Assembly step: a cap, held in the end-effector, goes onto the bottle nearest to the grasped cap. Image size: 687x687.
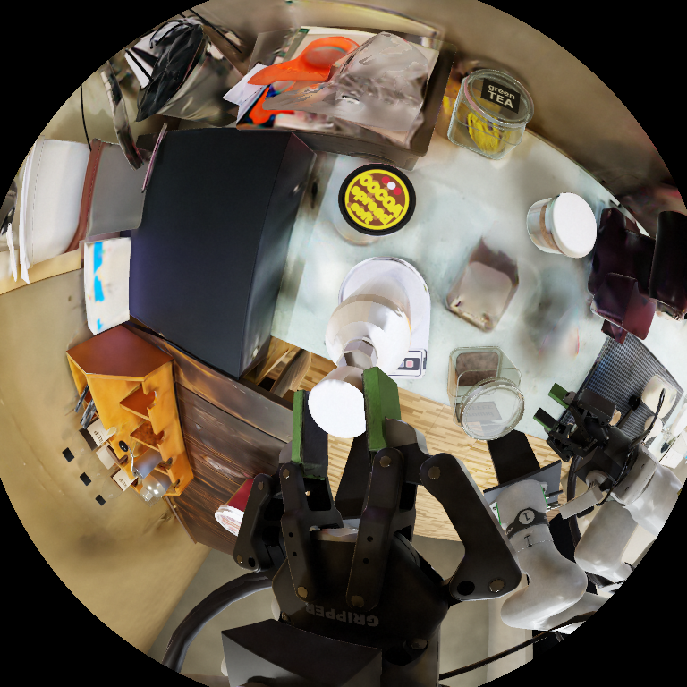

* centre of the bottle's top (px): (355,366)
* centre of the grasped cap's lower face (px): (351,394)
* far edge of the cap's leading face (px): (341,415)
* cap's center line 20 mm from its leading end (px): (337,412)
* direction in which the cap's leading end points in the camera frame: [0.36, -0.27, 0.89]
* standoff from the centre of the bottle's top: 43 mm
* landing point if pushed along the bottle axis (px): (363,360)
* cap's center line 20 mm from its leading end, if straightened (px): (342,416)
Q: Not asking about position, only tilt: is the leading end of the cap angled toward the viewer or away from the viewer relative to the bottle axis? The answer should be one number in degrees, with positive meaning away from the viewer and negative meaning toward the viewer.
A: +2
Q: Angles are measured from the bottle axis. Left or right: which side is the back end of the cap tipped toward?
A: Left
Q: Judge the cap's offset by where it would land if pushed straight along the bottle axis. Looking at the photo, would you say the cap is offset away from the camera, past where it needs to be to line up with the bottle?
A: No
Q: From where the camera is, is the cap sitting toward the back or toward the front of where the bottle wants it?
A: front
